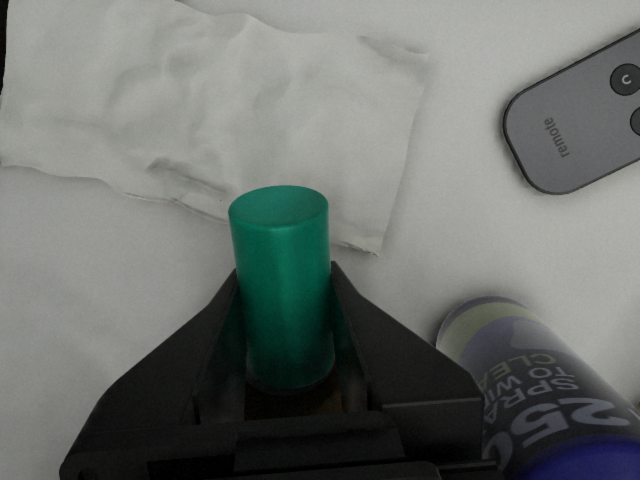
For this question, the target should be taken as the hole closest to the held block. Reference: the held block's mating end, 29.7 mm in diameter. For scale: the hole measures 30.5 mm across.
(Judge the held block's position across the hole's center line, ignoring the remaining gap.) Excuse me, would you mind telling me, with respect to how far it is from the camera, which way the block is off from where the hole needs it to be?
Too near the camera
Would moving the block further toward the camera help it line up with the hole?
No
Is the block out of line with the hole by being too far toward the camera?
Yes
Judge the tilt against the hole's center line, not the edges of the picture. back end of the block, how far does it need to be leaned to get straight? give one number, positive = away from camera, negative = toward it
-7°
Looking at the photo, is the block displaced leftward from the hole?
No
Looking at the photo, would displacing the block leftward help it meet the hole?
Yes
